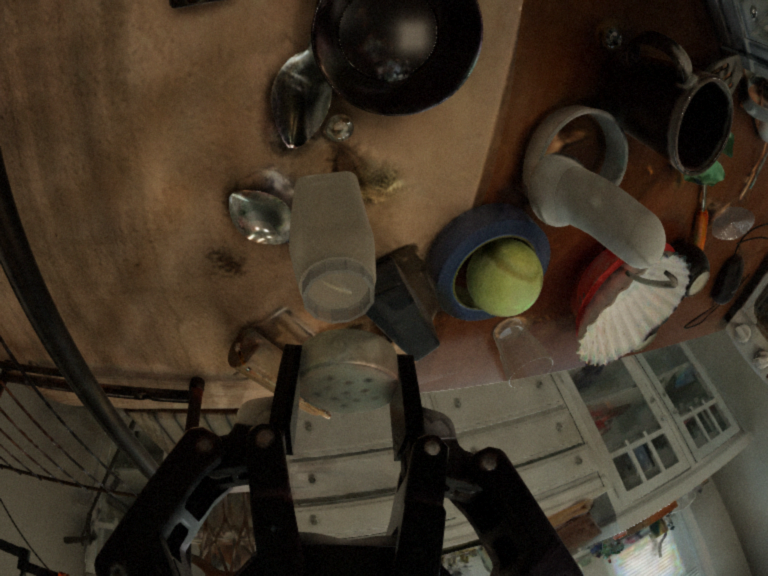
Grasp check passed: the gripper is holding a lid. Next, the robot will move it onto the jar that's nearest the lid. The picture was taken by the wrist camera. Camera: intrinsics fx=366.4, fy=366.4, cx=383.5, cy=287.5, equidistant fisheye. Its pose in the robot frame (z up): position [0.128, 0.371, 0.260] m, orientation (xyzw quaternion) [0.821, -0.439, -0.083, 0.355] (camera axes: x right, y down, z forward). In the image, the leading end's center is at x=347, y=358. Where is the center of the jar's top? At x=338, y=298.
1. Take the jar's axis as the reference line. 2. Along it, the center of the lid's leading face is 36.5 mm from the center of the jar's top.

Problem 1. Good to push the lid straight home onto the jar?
Not yet. Tilt the lid's tail end 7° right, pivoting on its leading end. Then guide it straight on.

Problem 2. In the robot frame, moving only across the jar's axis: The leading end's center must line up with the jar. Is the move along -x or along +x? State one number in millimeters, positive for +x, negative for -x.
0

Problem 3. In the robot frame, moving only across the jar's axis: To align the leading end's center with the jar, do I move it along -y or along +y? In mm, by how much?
0 mm

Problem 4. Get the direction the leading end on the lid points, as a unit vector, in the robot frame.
[0.10, -0.09, -0.99]

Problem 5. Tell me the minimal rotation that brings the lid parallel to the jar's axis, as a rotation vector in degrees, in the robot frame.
[5, 5, 0]
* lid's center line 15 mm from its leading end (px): x=346, y=389
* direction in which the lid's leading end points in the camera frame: [-0.05, -0.68, 0.73]
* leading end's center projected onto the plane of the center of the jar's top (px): x=339, y=298
